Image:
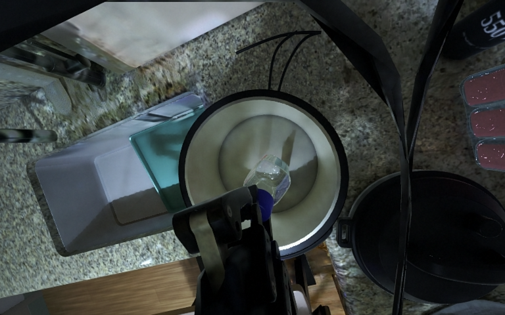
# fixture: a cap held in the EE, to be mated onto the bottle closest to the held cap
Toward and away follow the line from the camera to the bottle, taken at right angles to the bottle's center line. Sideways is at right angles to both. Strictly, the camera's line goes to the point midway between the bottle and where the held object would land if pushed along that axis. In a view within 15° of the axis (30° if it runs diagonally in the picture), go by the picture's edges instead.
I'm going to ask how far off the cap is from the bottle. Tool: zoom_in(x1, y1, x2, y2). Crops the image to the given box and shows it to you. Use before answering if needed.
zoom_in(200, 140, 300, 240)
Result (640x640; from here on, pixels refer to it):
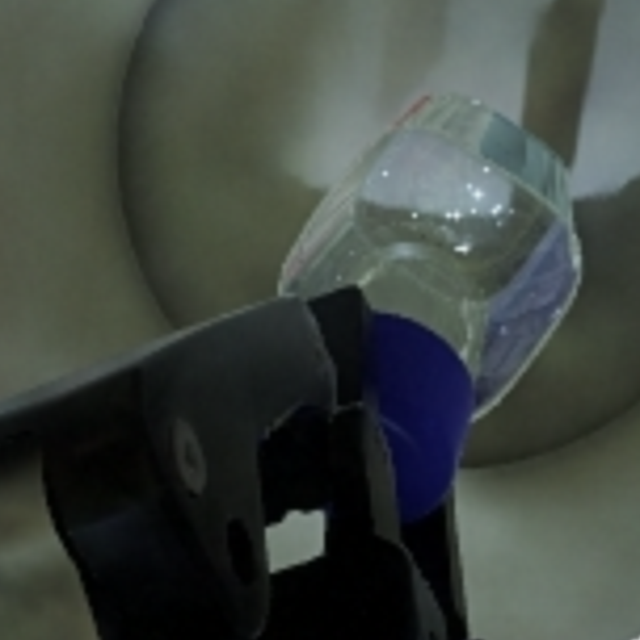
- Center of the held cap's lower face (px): (384, 383)
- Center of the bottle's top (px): (401, 338)
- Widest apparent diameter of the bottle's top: 132 px
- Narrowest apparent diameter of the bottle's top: 124 px
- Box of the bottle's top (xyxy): [337, 274, 467, 401]
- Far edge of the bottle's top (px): (377, 396)
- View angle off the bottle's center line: 18 degrees

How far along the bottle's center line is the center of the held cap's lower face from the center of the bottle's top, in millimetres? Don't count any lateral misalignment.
Hard to tell from this far: about 5 to 29 mm. A closer look would settle it.
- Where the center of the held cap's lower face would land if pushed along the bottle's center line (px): (402, 339)
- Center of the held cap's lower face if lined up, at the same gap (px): (383, 382)

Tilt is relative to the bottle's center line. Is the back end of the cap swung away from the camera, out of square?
Yes

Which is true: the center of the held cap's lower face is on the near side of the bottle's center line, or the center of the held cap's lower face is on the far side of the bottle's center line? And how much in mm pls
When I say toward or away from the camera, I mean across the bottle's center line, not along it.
Far side, 0.1 mm
